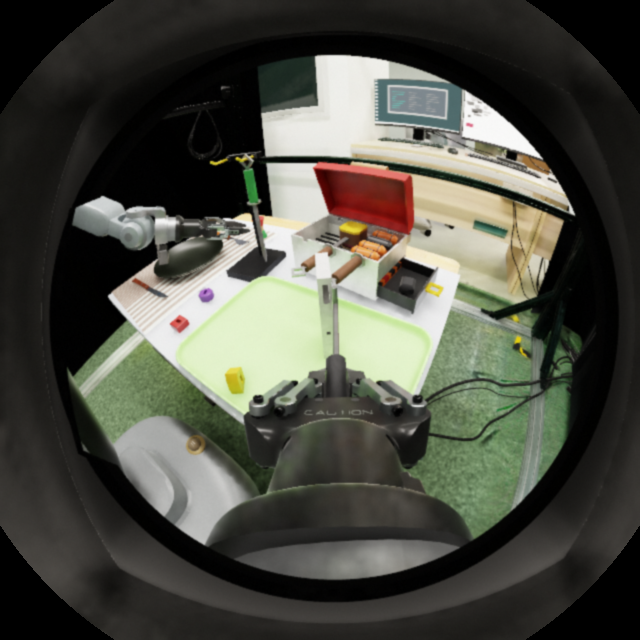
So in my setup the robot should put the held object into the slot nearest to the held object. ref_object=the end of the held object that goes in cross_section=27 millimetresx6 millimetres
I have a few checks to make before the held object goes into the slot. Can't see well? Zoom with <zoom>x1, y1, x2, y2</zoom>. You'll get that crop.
<zoom>280, 280, 380, 380</zoom>
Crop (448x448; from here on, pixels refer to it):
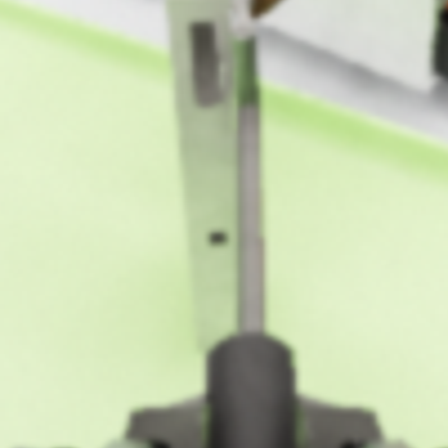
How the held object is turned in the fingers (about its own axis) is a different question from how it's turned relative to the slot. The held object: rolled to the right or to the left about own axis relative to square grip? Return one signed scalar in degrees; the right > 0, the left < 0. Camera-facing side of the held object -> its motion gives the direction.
-3.5
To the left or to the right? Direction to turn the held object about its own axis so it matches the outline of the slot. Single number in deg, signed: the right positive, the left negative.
1.6
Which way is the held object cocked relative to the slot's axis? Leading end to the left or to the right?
right
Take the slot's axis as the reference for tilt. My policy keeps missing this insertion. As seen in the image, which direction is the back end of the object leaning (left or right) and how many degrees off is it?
Left, 4.6 degrees
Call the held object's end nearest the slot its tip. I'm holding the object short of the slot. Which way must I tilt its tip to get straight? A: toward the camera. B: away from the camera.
A
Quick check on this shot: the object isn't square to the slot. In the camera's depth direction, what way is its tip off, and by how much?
Away from the camera, 5.1°
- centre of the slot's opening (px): [206, 65]
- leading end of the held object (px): [246, 68]
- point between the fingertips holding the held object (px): [250, 407]
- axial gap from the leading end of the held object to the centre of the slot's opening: 3.1 mm
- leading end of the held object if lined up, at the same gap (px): [207, 73]
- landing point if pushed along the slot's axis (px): [245, 61]
